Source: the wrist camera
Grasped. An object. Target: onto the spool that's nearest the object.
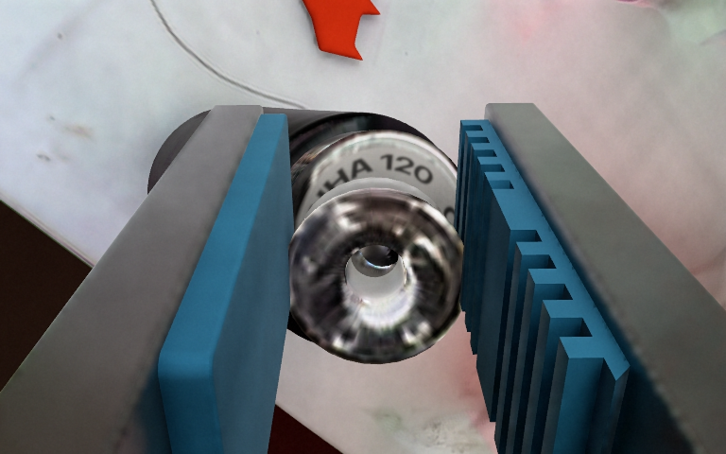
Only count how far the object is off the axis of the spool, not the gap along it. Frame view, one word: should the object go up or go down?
up

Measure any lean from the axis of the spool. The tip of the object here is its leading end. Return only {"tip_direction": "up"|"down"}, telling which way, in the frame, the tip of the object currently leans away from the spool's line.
{"tip_direction": "up"}

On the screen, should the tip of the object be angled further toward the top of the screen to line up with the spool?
No

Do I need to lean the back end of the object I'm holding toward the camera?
No.

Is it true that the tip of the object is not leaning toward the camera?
Yes

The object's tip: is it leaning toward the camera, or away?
away

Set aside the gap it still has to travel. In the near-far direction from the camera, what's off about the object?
It's too near the camera.
